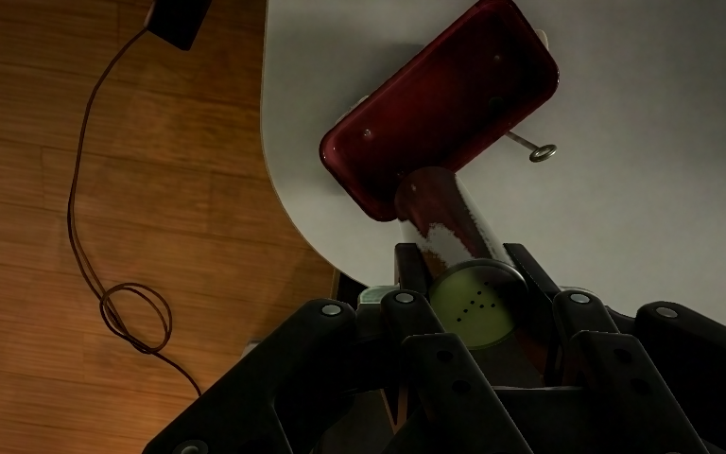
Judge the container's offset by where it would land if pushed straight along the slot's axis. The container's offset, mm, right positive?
-2 mm

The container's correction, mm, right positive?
2 mm

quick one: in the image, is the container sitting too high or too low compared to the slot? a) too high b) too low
b

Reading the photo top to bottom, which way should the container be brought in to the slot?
Toward the top

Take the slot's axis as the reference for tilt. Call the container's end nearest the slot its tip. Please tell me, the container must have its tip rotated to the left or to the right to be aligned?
To the right.

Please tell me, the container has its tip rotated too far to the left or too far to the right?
Too far to the left.

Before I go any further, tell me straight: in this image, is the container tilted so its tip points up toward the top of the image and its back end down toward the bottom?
Yes

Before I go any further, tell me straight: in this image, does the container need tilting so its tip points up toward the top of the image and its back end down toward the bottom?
No

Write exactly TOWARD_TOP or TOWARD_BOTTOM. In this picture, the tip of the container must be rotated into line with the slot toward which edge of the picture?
TOWARD_BOTTOM
